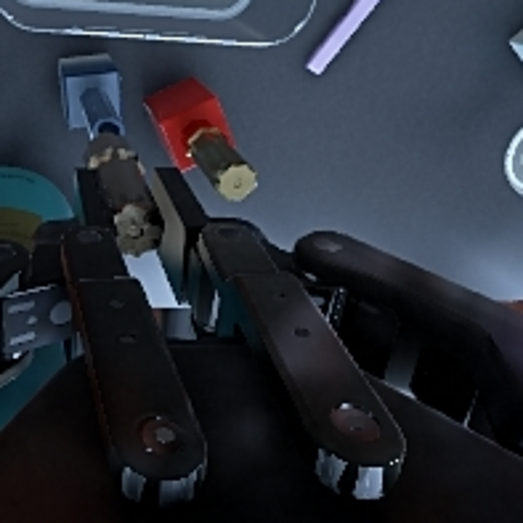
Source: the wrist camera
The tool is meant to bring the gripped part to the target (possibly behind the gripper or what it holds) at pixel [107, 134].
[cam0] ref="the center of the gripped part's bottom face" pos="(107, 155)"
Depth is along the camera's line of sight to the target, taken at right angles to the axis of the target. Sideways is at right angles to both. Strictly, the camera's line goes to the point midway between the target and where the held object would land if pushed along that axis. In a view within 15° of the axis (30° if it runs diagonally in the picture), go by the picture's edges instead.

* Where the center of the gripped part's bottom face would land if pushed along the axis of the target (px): (95, 124)
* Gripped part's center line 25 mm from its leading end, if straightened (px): (118, 184)
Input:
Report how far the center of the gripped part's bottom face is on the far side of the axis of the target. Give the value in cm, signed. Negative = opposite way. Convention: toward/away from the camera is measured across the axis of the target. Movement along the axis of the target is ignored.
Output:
-0.55
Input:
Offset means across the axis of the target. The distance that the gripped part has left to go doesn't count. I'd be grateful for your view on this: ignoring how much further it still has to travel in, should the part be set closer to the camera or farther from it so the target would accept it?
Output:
farther
